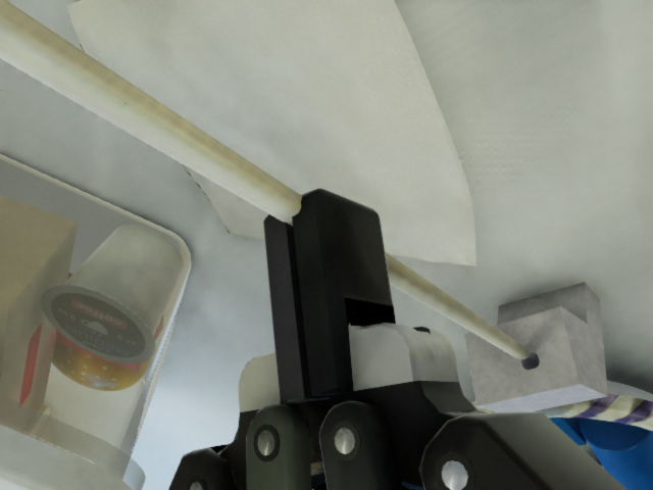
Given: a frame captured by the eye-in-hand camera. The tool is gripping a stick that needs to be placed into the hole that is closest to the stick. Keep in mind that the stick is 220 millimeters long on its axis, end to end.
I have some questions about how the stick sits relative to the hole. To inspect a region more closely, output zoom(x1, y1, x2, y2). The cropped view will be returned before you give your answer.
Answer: zoom(460, 300, 570, 410)
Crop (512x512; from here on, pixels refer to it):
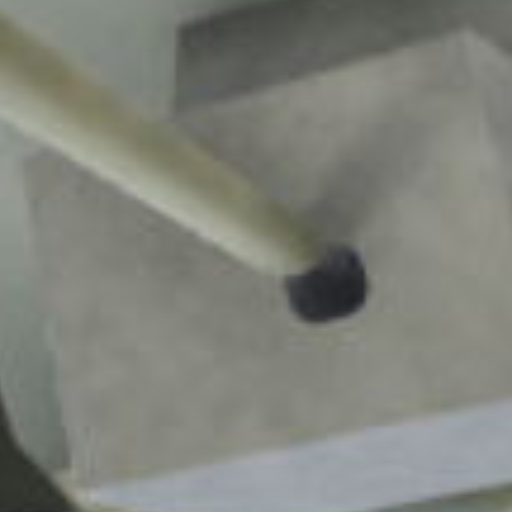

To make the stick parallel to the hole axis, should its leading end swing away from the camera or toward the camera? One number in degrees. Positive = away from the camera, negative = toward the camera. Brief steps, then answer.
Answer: If it were straight, the stick would be seen about 26° from end-on
It's seen about 25° from end-on
Its back end leans 26 - 25 = 1° toward the camera, so its leading end points away from the camera
Answer: -1

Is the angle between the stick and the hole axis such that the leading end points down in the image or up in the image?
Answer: down

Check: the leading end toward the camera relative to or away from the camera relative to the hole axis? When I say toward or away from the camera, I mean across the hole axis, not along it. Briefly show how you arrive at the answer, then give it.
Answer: Leading end at (297, 254), hole at (325, 283)
Gap along the axis ≈ 0.3 mm
Pushed straight in, it lands at (299, 255)
Its miss has a component of 35.8 px away from the camera
Scale that way ≈ 13.81 px/mm
Offset = 35.8 / 13.81 = 2.6 mm
Answer: away
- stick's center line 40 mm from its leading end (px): (45, 96)
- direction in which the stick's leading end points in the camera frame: [0.62, 0.37, 0.70]
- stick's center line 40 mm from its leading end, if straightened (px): (18, 125)
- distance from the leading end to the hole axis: 2.8 mm
